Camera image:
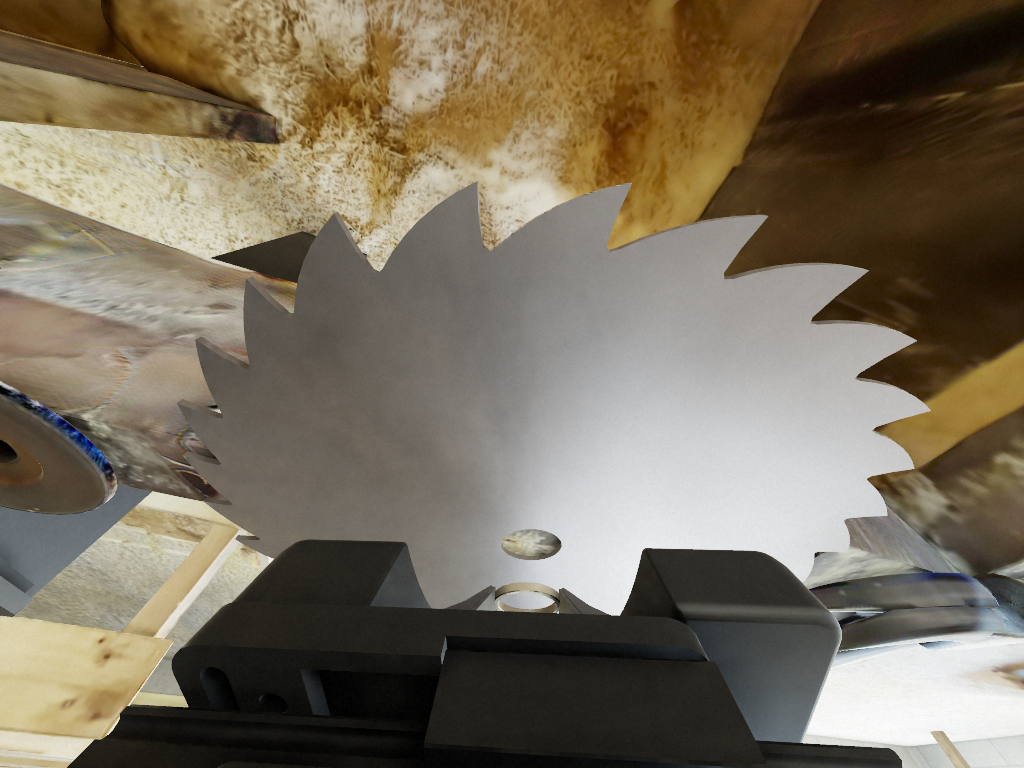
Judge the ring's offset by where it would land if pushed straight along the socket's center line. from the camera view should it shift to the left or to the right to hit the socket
to the right
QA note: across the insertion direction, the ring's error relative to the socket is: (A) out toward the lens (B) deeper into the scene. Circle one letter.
B
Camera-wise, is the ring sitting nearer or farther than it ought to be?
farther
